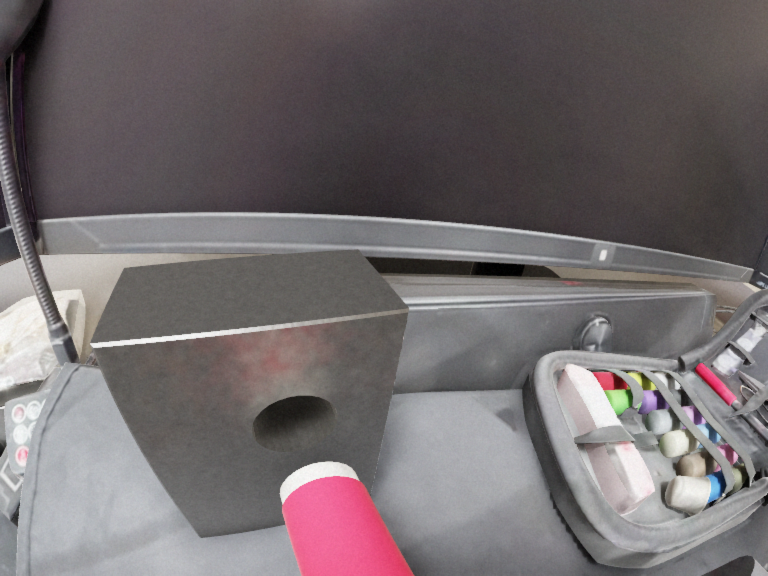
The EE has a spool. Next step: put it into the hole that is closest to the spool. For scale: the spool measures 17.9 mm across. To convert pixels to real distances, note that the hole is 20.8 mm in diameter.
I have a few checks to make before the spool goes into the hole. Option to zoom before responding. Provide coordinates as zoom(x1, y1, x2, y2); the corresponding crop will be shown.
zoom(150, 296, 430, 576)
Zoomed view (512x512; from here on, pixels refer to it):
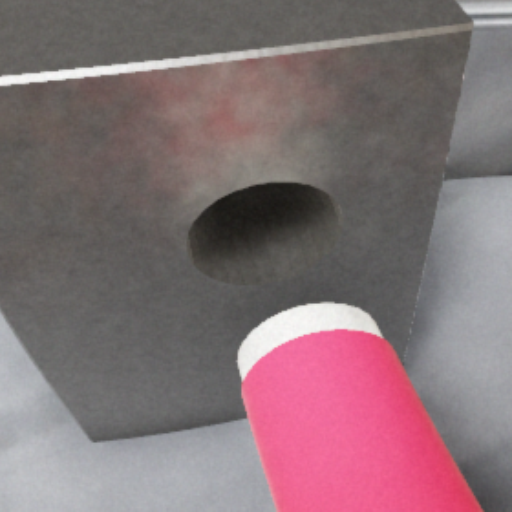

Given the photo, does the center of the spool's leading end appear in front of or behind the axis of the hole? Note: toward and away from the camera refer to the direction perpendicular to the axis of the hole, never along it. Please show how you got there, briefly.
Leading end at (308, 348), hole at (266, 238)
Gap along the axis ≈ 16.0 mm
Pushed straight in, it lands at (273, 246)
Its miss has a component of 10.3 px away from the viewer
Scale that way ≈ 4.61 px/mm
Offset = 10.3 / 4.61 = 2.2 mm
Answer: behind

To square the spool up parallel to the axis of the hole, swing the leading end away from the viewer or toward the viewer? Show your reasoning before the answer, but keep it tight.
If it were straight, the spool would be seen about 63° from end-on
It's seen about 53° from end-on
Its back end leans 63 - 53 = 10° toward the viewer, so its leading end points away from the viewer
Answer: toward
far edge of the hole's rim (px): (280, 280)
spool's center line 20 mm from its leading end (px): (367, 492)
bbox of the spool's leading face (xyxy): [236, 300, 377, 390]
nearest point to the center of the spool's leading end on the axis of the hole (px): (301, 341)
